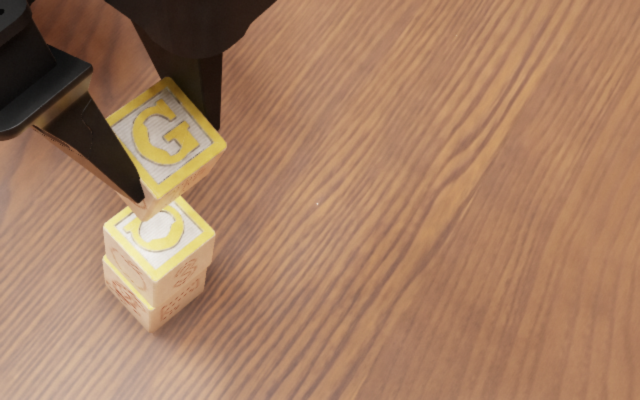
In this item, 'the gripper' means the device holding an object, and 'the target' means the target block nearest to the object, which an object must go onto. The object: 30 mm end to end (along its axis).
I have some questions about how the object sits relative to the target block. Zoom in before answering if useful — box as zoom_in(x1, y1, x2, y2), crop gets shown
zoom_in(0, 60, 260, 320)
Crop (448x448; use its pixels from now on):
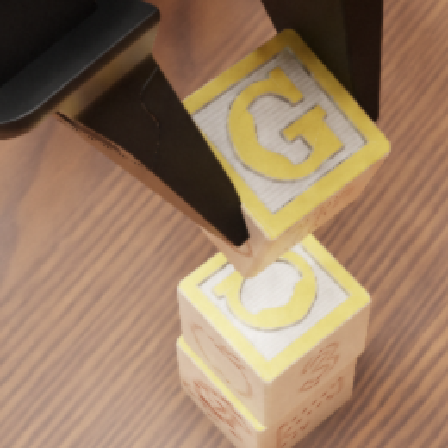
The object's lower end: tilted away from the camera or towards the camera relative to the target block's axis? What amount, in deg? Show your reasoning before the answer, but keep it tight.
Lower end at [256, 180]
20 mm back along its center line: [272, 148]
If it were straight, that would be at [255, 130]
The difference has a component of 16.0 px towards the camera
At about 4.71 px/mm, that's 16.0 / 4.71 = 3.4 mm
Its back end leans asin(3.4 / 20) = 10° that way, so its lower end points away from the camera
Final answer: away, 10°
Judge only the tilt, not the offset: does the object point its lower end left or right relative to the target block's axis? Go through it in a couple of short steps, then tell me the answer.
Lower end at [256, 180]
20 mm back along its center line: [272, 148]
If it were straight, that would be at [255, 130]
The difference has a component of 17.0 px right
At about 5.46 px/mm, that's 17.0 / 5.46 = 3.1 mm
Its back end leans asin(3.1 / 20) = 9° that way, so its lower end points left
Final answer: left
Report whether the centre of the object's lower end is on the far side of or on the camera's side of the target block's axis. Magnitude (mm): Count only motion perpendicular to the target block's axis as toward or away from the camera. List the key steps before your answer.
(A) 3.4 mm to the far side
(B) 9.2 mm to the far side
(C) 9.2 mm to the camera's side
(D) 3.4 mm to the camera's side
Lower end at [256, 180], target block at [275, 291]
Gap along the axis ≈ 33.5 mm
Pushed straight on, it lands at [256, 252]
Its miss has a component of 38.9 px away from the camera
Scale that way ≈ 4.25 px/mm
Offset = 38.9 / 4.25 = 9.2 mm
Final answer: B
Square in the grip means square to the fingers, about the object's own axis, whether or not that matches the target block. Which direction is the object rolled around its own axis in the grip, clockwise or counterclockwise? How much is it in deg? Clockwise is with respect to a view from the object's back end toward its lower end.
clockwise, 5°
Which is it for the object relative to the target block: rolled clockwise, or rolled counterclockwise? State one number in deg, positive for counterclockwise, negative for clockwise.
0
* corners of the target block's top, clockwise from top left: [173, 284], [282, 202], [375, 298], [267, 385]
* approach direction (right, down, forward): [-0.16, 0.43, 0.89]
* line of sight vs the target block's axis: 24°
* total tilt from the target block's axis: 13°
